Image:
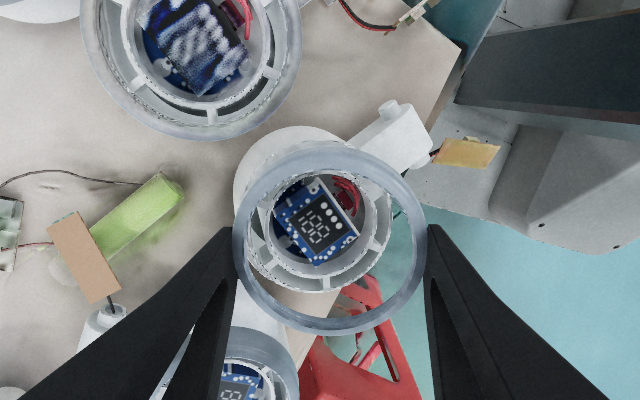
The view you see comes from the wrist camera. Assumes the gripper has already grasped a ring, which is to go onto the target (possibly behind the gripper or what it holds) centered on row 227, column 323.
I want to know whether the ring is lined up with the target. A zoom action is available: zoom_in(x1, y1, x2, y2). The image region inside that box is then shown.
zoom_in(140, 60, 480, 400)
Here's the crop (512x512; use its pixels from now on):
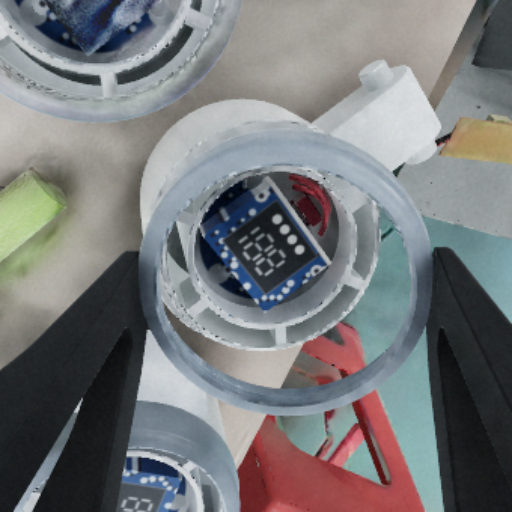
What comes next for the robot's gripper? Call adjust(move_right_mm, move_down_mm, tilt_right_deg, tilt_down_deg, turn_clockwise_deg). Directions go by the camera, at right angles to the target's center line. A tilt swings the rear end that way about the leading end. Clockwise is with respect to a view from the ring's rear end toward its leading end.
adjust(0.4, -0.1, 16, 1, 0)
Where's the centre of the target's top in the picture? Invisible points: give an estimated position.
[275, 251]
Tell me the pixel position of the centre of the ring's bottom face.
[285, 270]
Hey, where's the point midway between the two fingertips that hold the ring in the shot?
[284, 267]
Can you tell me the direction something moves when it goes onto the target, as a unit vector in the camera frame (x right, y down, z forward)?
[-0.22, -0.29, 0.93]
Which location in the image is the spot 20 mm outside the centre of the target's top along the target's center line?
[299, 287]
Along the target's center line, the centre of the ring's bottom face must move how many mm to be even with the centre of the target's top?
11 mm
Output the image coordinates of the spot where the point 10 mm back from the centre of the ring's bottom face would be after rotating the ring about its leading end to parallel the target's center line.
[298, 289]
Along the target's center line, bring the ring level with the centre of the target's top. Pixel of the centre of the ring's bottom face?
[273, 252]
